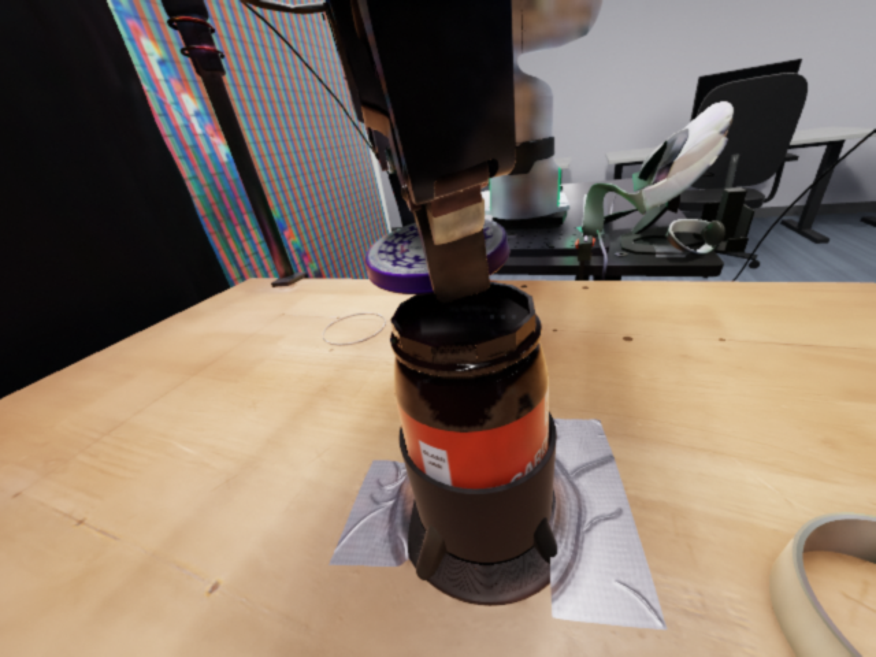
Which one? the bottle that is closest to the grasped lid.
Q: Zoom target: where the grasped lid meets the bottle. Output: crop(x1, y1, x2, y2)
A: crop(310, 140, 580, 410)
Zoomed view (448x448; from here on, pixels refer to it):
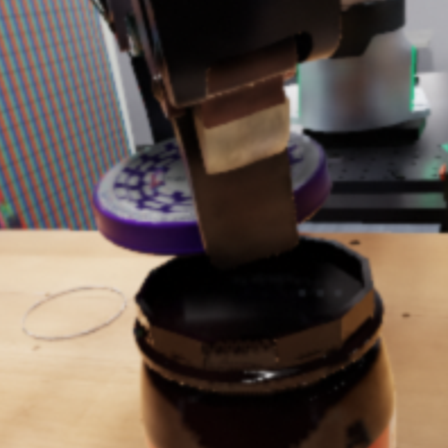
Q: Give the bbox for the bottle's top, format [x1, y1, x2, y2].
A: [135, 232, 374, 341]
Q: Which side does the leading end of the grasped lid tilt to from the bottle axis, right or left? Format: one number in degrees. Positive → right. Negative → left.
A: 2
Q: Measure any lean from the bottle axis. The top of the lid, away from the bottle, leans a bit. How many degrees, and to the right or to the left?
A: 2° to the left
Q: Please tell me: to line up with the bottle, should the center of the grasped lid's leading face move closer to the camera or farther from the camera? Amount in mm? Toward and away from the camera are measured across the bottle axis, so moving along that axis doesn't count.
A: 27.8 mm closer
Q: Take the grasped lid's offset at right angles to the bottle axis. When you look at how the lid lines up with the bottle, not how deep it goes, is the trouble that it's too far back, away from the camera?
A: Yes
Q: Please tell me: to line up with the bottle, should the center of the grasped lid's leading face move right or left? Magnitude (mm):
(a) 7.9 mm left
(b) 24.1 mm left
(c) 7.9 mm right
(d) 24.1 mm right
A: c
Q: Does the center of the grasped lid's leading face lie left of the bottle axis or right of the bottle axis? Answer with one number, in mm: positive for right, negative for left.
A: -7.9
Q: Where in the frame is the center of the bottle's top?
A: (251, 278)
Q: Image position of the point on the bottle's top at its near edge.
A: (263, 340)
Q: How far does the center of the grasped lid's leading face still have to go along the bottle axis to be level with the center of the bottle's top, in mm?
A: 13.8 mm
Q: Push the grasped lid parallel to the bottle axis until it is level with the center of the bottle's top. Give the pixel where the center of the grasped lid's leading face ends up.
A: (218, 241)
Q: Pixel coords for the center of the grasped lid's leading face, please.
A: (212, 197)
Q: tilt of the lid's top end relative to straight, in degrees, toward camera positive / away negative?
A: +6°
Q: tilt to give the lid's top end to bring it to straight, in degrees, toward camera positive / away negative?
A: -6°
